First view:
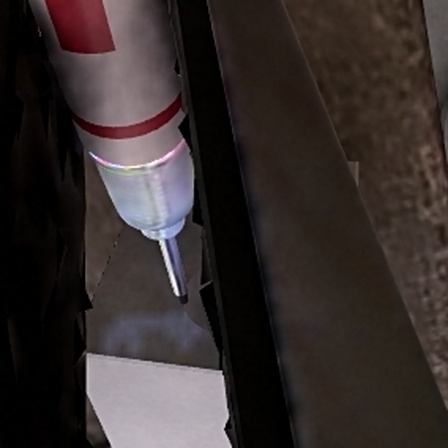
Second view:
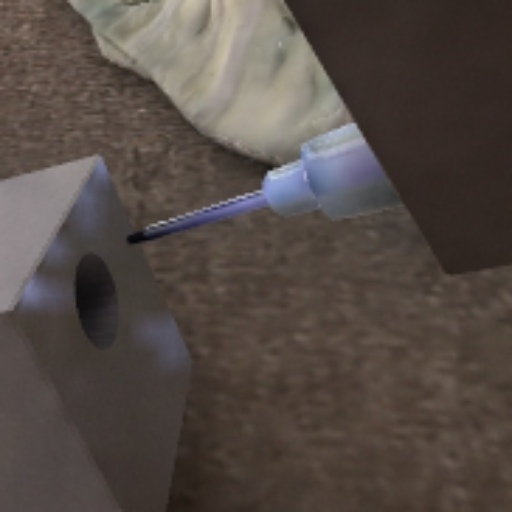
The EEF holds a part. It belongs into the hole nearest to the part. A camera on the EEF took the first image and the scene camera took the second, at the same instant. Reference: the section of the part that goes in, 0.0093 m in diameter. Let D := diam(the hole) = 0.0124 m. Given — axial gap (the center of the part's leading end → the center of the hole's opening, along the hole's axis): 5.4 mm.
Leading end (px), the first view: [183, 301]
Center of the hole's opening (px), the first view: [226, 295]
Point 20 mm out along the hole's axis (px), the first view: [208, 195]
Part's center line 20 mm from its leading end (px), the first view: [161, 218]
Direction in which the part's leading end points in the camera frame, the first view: [0.09, 0.63, 0.77]
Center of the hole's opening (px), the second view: [97, 300]
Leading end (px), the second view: [127, 240]
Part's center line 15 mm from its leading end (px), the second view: [237, 206]
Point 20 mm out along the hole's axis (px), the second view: [255, 279]
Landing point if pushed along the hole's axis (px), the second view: [89, 247]
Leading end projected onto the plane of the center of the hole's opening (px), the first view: [189, 325]
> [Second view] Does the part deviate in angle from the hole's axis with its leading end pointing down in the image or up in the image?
Down
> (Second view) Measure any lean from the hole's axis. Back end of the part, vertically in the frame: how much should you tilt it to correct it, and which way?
6°, down
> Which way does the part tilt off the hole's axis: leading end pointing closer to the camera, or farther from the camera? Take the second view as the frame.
Farther
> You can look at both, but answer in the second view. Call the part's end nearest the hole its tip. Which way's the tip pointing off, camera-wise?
Away from the camera.
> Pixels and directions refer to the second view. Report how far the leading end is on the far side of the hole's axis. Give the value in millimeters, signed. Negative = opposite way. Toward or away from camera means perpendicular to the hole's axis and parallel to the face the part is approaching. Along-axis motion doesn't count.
0.2
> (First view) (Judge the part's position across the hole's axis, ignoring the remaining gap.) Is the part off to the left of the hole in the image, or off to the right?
It's off to the left.
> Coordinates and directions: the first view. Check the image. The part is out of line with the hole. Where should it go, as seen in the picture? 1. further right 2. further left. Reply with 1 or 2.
1
